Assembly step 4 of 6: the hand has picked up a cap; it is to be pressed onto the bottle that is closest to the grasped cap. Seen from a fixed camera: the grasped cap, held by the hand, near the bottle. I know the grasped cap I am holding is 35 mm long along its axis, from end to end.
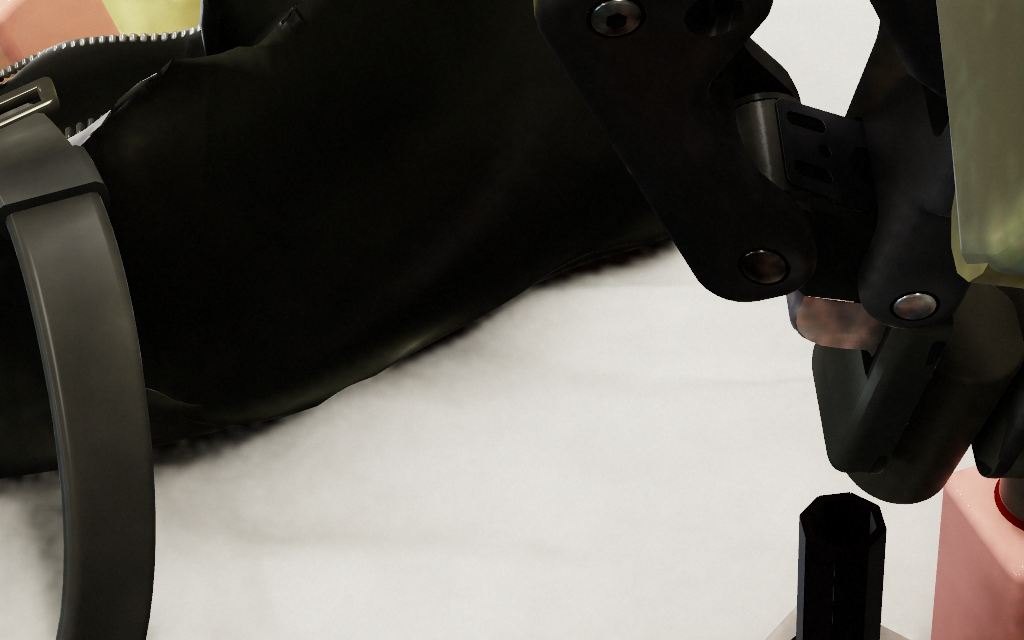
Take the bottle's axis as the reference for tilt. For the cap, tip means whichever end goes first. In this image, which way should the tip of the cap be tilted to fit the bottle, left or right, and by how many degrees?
Right, 14 degrees
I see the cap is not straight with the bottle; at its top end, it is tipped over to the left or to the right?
It is tipped to the right.
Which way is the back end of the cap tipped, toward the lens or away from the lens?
Toward the lens
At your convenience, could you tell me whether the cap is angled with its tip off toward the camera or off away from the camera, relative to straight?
Away
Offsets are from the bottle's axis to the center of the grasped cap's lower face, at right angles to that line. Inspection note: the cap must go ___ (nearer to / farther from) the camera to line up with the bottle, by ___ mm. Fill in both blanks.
Nearer to, 3.0 mm
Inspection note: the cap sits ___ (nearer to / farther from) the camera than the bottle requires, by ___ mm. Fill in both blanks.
Farther from, 3.0 mm
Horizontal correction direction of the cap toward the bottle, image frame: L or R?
L
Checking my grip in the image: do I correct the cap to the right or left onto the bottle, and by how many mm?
Left, 6.8 mm
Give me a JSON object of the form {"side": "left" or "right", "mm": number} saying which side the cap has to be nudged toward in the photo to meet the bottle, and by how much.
{"side": "left", "mm": 6.8}
